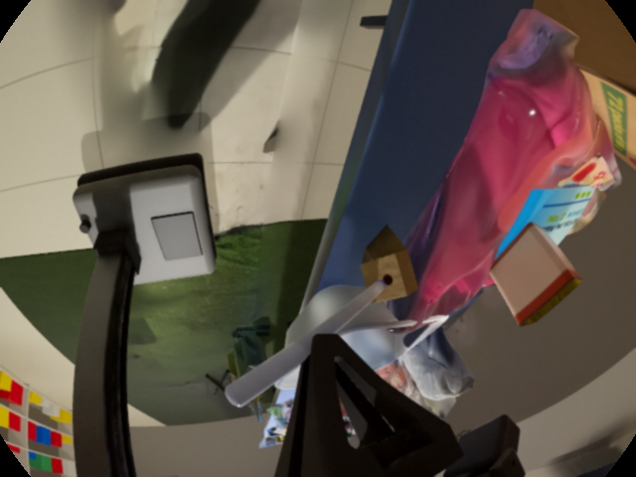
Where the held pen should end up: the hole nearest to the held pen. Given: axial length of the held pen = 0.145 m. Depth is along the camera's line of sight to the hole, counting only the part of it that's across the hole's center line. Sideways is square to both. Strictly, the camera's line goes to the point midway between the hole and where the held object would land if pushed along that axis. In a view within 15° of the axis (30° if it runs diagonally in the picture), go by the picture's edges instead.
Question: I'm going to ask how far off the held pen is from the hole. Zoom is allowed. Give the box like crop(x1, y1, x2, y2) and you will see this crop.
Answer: crop(340, 240, 440, 340)
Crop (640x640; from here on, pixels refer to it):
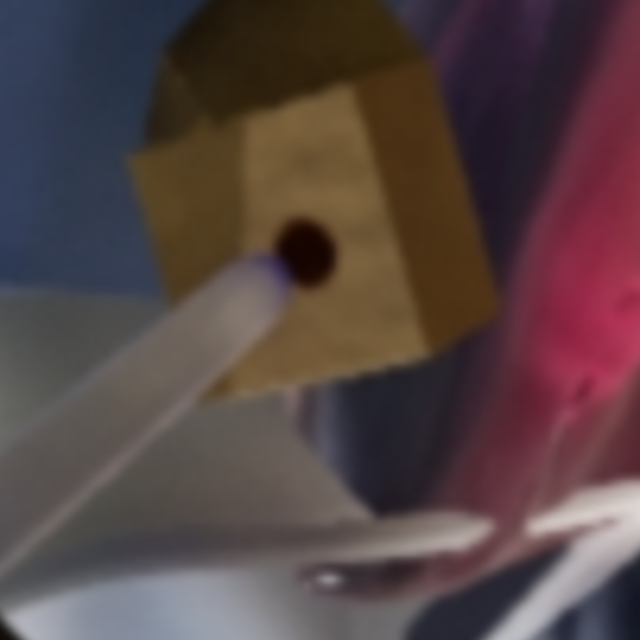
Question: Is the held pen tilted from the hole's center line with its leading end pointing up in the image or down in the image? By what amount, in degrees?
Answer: 9 degrees up
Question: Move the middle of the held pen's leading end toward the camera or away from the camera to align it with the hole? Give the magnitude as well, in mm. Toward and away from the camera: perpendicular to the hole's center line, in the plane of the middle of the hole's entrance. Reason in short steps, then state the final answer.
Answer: Leading end at (268, 278), hole at (305, 253)
Gap along the axis ≈ 18.7 mm
Pushed straight in, it lands at (338, 248)
Its miss has a component of 32.7 px toward the camera
Scale that way ≈ 6.38 px/mm
Offset = 32.7 / 6.38 = 5.1 mm
So: 5.1 mm away
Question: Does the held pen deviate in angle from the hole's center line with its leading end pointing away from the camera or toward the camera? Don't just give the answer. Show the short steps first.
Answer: Leading end at (268, 278)
50 mm back along its center line: (78, 443)
If it were straight, that would be at (16, 380)
The difference has a component of 30.1 px toward the camera
At about 7.51 px/mm, that's 30.1 / 7.51 = 4.0 mm
Its rear end leans asin(4.0 / 50) = 5° that way, so its leading end points away from the camera
So: away
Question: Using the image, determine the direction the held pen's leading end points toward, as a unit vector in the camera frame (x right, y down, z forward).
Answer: [0.58, -0.18, 0.79]
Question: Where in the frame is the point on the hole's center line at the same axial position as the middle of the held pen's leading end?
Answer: (233, 283)
